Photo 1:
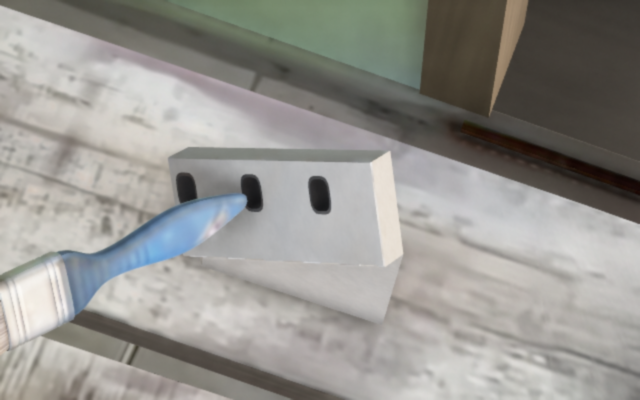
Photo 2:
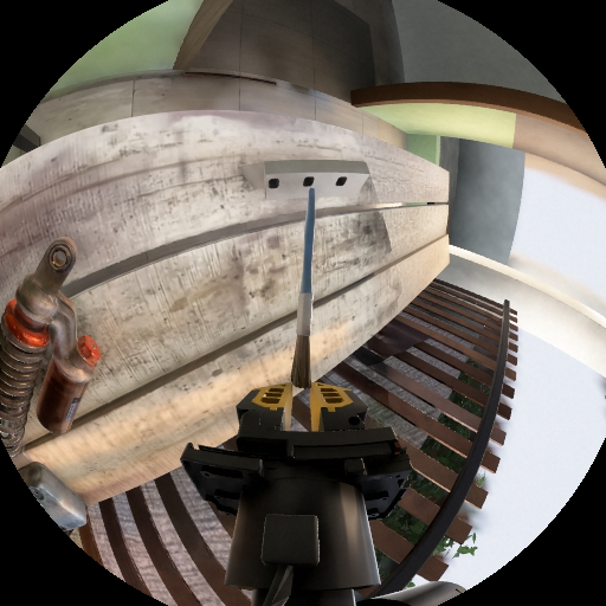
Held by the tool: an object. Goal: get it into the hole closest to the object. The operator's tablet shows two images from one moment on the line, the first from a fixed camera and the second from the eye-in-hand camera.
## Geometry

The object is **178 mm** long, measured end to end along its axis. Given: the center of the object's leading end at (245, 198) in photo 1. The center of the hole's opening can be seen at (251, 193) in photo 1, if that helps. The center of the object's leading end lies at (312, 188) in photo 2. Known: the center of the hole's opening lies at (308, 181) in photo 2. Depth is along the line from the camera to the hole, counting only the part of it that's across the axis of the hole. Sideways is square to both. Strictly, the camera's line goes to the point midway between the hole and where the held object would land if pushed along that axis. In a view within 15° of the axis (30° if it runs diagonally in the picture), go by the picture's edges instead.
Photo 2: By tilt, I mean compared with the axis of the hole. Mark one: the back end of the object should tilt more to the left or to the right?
right
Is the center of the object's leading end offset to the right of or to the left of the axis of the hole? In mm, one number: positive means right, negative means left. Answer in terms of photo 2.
2.0
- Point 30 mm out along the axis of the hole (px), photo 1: (213, 215)
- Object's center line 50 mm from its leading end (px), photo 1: (160, 238)
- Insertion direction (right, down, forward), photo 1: [0.49, -0.30, 0.81]
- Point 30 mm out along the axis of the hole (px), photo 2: (313, 207)
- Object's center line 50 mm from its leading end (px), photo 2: (309, 235)
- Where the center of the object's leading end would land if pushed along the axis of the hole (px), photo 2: (310, 181)
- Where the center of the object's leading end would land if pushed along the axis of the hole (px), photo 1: (255, 192)
